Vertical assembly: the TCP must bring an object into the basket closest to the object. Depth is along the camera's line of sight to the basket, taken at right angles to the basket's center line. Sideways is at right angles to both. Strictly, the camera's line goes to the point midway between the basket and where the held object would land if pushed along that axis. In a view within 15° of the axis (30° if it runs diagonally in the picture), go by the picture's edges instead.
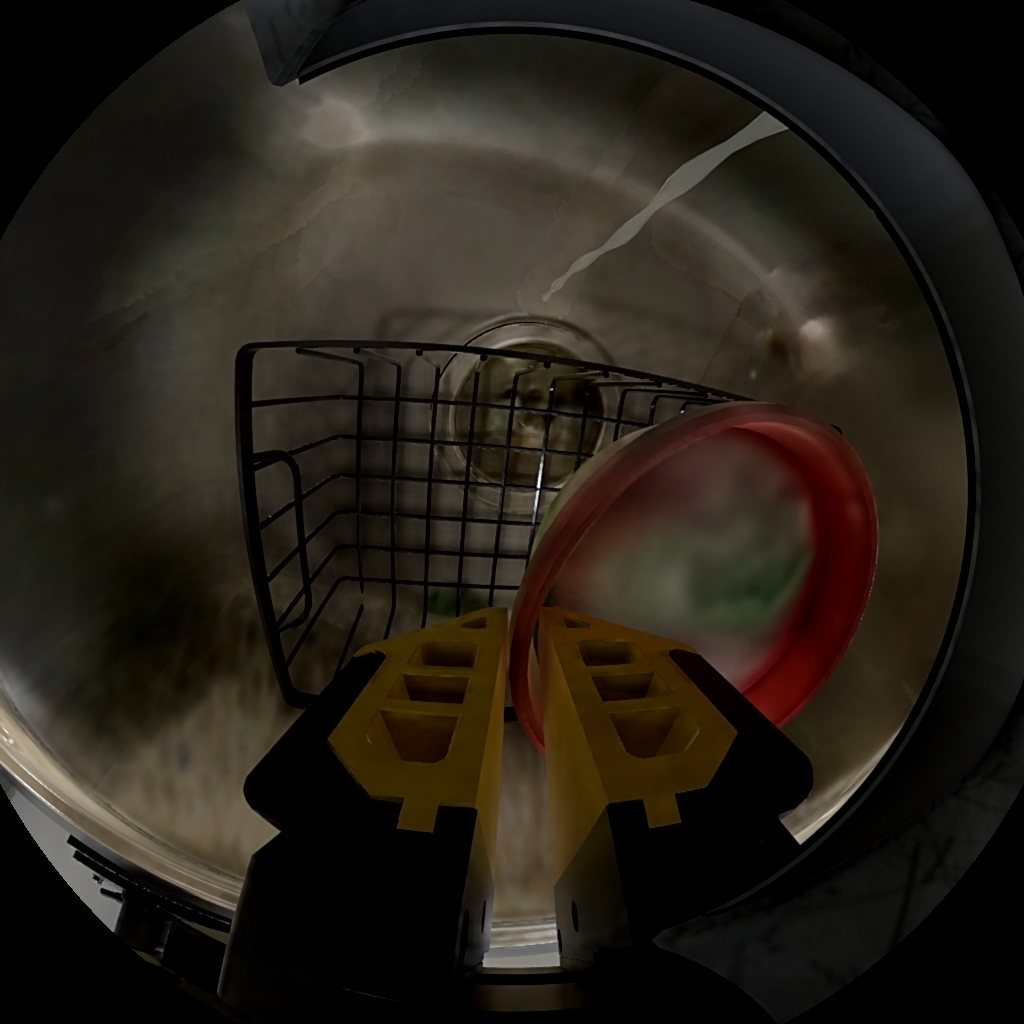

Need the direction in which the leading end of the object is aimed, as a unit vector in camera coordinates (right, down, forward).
[-0.07, -0.30, 0.95]
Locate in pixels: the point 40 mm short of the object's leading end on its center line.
(737, 636)
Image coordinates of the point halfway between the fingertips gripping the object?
(523, 624)
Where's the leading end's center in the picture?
(674, 571)
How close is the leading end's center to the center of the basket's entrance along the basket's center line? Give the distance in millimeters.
35.7 mm
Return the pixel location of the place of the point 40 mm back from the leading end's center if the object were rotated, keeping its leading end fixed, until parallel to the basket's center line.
(740, 643)
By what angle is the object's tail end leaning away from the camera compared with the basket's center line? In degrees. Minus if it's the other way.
-4
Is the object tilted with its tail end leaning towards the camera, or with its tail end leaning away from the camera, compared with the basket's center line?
Towards
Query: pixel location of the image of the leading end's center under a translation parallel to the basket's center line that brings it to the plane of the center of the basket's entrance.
(633, 530)
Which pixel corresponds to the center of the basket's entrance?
(570, 572)
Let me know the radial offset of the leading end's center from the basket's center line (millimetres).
31.5 mm
